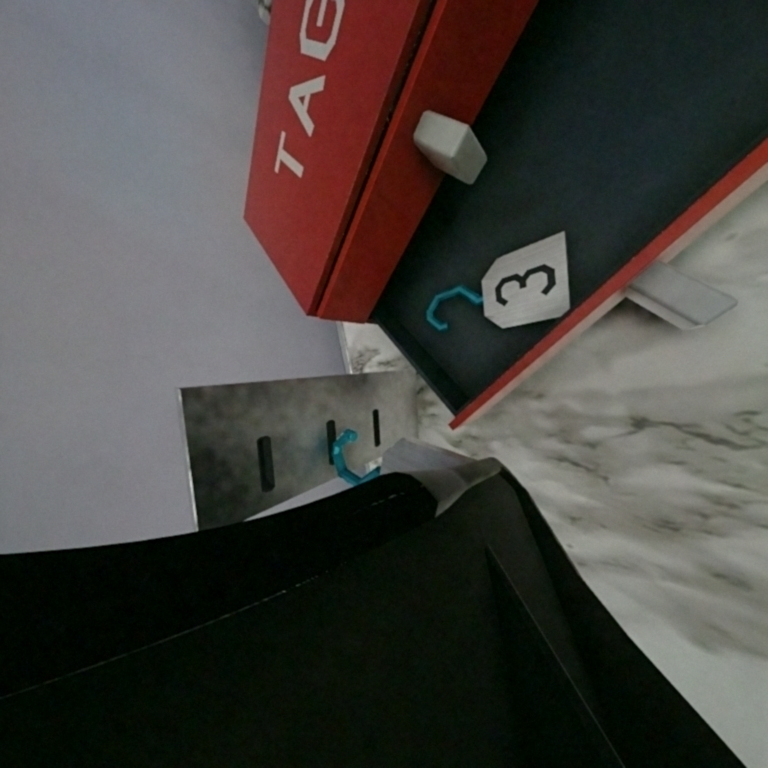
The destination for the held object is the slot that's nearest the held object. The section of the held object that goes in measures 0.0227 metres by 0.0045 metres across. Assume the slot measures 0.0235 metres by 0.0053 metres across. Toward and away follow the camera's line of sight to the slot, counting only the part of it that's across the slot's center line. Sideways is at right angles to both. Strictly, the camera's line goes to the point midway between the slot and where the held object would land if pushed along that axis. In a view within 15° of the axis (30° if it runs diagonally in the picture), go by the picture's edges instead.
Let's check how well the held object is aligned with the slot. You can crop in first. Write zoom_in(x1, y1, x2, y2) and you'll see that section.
zoom_in(300, 390, 400, 490)
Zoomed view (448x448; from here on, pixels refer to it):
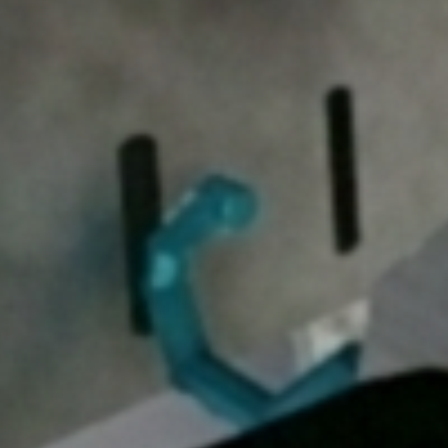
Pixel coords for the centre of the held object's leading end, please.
[157, 258]
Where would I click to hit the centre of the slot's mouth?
[144, 235]
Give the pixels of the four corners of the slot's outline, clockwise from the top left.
[116, 139], [156, 129], [171, 327], [132, 343]
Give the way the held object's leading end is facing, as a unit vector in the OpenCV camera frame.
[-0.69, -0.10, 0.72]
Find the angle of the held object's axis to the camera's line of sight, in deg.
38
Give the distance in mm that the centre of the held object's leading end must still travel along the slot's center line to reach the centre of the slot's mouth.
4.5 mm
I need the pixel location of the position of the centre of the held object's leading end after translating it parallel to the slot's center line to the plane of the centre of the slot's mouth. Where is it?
[134, 250]
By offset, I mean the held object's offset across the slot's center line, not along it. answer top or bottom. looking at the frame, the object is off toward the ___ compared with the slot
bottom
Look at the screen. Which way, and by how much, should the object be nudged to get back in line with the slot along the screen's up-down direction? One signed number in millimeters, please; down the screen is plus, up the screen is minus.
-1.9 mm
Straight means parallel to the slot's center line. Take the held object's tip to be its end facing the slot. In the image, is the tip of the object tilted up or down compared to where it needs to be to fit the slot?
up
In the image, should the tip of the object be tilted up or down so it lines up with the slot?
down
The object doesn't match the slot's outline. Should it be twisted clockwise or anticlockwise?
anticlockwise
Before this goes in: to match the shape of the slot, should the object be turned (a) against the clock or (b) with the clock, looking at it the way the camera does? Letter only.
a
